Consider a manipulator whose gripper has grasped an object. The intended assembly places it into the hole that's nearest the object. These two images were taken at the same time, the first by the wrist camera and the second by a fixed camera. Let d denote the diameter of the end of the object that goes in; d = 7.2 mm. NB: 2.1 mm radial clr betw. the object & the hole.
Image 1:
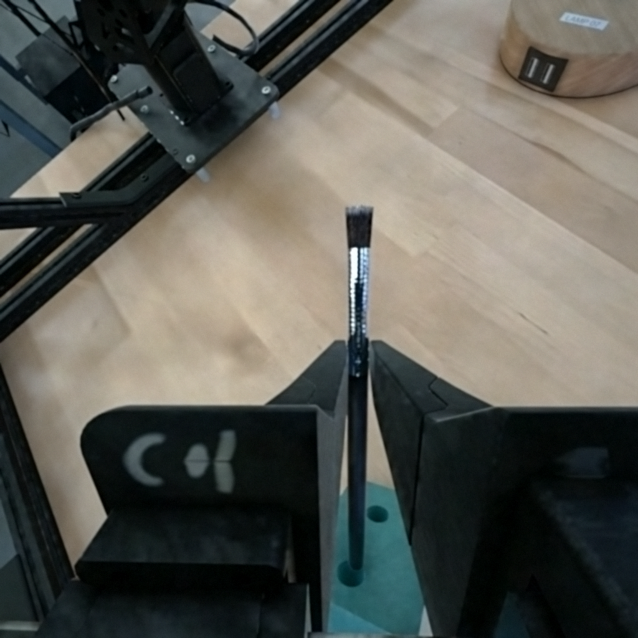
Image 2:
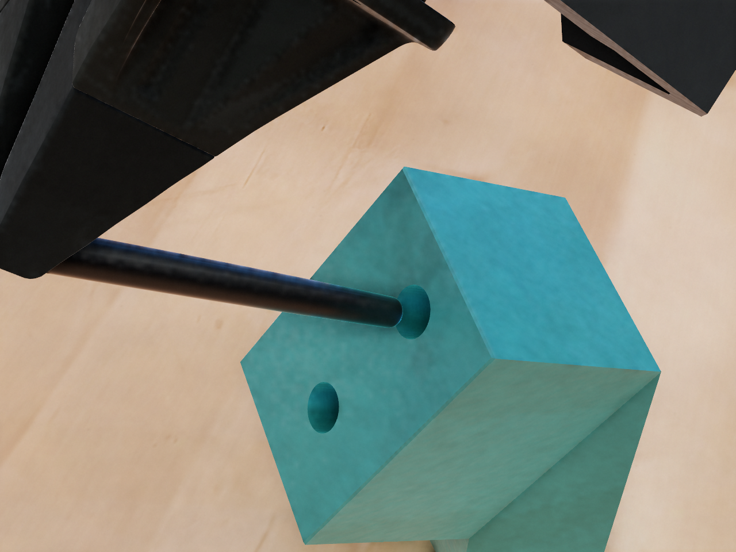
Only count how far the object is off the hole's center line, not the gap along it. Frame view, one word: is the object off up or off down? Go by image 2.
down

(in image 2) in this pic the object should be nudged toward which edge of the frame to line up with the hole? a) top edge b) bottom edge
a

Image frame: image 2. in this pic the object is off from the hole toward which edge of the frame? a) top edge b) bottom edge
b

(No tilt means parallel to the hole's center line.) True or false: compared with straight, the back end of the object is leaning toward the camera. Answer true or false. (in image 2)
true

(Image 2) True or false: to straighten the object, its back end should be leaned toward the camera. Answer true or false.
false

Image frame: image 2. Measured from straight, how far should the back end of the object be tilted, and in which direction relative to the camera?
2°, away from the camera

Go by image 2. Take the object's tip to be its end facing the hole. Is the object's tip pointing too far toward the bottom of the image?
Yes

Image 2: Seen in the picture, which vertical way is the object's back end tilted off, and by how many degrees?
Up, 3°

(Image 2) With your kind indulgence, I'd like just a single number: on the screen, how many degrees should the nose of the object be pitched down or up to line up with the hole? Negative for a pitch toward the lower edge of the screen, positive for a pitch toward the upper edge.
+3°

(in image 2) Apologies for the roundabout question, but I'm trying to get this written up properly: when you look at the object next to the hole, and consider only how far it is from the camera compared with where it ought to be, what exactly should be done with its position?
Move it closer to the camera

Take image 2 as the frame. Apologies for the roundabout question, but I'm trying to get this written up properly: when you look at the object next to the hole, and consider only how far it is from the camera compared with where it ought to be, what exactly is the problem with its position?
It's too far from the camera

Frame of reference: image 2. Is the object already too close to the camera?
No
